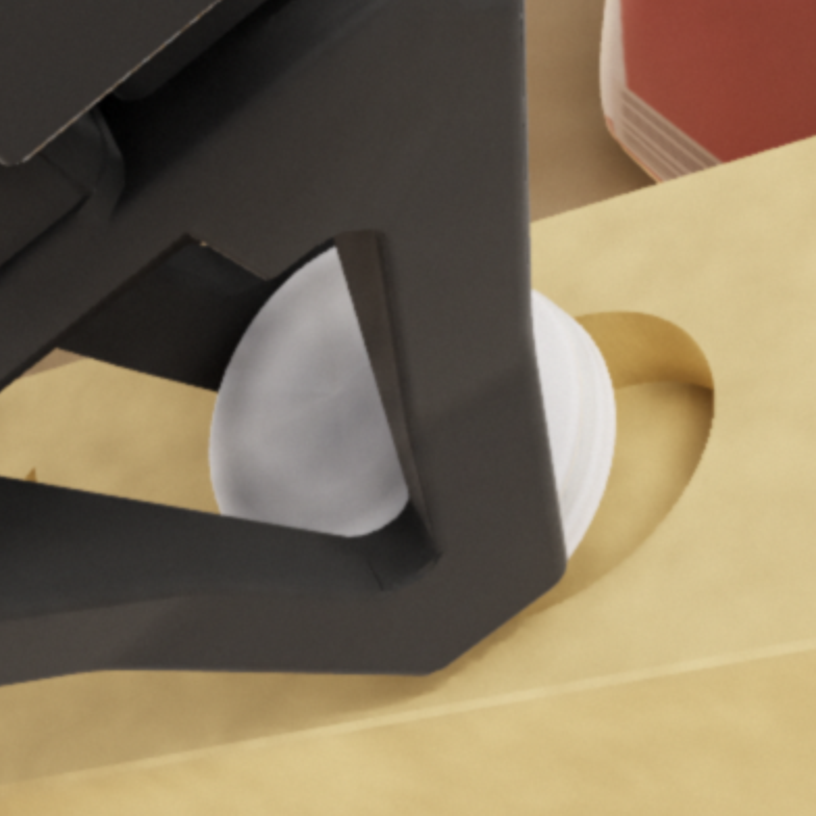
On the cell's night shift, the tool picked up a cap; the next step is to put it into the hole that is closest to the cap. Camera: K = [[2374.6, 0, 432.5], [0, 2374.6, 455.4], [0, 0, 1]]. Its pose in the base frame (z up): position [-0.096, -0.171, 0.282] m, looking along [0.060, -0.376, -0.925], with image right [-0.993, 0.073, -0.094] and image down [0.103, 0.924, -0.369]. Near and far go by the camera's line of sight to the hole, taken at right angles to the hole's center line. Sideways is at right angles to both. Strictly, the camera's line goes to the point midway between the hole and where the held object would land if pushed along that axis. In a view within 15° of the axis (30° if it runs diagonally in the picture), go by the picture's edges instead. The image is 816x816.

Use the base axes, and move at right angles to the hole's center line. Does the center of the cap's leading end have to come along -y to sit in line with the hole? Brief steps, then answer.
Move right ≈ 4.6 mm, along [-0.83, -0.53, 0.18]
Move to the far side ≈ 3.3 mm, along [0.36, -0.75, -0.55]
y: 4.6 × -0.53 + 3.3 × -0.75 = -4.9 mm
=> Yes

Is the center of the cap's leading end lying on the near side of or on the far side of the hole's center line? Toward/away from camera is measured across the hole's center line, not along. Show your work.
Leading end at [463, 465], hole at [535, 464]
Gap along the axis ≈ 7.1 mm
Pushed straight in, it lands at [508, 517]
Its miss has a component of 24.2 px to the near side
Scale that way ≈ 7.28 px/mm
Offset = 24.2 / 7.28 = 3.3 mm
=> Near side

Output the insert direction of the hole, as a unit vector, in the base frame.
[-0.43, 0.39, -0.81]

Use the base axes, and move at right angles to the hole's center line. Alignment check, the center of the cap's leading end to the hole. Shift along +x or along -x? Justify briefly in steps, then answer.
Move right ≈ 4.6 mm, along [-0.83, -0.53, 0.18]
Move to the far side ≈ 3.3 mm, along [0.36, -0.75, -0.55]
x: 4.6 × -0.83 + 3.3 × 0.36 = -2.6 mm
=> -x

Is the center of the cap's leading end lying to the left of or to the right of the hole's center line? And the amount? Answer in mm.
Left, 4.6 mm

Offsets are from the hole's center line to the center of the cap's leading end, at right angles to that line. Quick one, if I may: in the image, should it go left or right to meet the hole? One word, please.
right

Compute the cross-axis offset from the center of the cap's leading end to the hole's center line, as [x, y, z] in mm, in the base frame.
[-2.6, -4.9, -1.0]

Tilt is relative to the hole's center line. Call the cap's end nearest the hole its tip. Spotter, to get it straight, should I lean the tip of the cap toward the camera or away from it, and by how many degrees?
Toward the camera, 12°

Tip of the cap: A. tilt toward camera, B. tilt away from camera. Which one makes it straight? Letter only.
A

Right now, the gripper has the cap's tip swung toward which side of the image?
Right

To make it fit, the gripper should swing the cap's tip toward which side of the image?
Left
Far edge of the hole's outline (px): [460, 378]
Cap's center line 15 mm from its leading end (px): [345, 399]
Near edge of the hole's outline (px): [620, 562]
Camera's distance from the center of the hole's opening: 20.1 cm
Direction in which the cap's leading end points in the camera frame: [0.61, 0.34, 0.71]
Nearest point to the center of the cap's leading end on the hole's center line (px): [491, 411]
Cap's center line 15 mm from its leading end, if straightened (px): [362, 347]
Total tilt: 18°
